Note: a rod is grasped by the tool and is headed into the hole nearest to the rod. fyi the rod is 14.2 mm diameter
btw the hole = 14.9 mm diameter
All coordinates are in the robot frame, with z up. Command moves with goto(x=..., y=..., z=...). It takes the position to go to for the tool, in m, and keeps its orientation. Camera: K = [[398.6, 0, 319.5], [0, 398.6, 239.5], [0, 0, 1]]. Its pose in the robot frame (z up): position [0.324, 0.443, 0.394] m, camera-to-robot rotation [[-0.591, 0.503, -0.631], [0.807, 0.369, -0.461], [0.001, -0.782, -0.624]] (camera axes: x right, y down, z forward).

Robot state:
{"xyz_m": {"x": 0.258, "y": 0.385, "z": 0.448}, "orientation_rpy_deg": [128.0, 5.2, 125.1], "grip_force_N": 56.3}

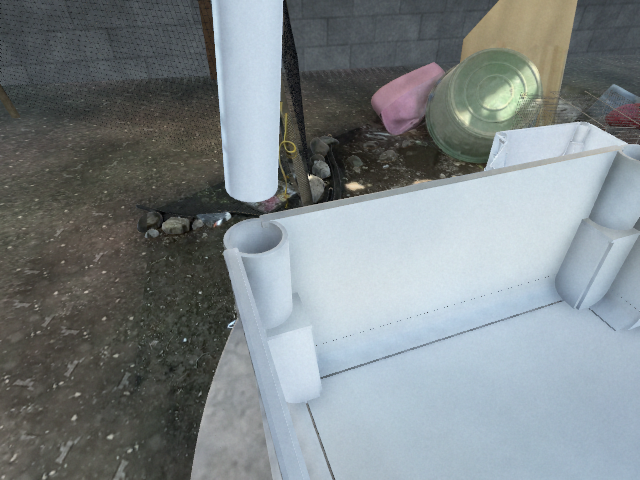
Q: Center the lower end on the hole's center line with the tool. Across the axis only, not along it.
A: goto(x=0.263, y=0.389, z=0.448)
